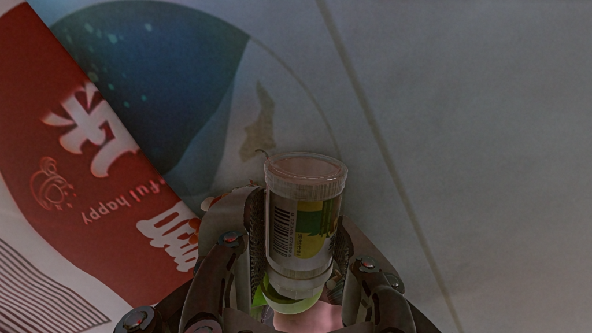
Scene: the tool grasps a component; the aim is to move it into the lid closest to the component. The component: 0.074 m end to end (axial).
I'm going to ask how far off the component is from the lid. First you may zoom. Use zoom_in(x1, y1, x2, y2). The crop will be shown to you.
zoom_in(180, 53, 460, 333)
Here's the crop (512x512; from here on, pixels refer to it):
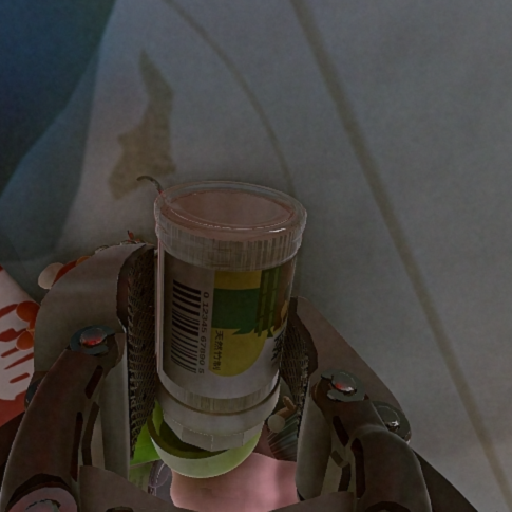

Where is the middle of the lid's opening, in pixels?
(203, 402)

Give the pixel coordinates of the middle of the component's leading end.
(214, 400)

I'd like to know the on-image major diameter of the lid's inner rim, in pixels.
106

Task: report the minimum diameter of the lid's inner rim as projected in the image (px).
83

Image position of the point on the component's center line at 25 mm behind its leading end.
(219, 343)

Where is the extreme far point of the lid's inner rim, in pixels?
(195, 365)

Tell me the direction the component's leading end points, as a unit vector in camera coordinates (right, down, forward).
[-0.06, 0.93, 0.35]

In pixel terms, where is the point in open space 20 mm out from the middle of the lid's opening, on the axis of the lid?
(193, 360)

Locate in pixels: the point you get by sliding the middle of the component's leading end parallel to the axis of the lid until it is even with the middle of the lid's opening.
(217, 414)

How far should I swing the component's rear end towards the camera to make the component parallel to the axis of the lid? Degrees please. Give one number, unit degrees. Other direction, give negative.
-3

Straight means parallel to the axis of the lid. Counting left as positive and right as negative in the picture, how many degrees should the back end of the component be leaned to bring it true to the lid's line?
13°

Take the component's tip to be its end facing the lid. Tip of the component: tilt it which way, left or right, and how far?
13° to the right

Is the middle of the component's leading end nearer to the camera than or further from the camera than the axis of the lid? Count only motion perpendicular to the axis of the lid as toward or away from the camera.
Nearer

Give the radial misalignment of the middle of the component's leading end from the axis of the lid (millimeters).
8.1
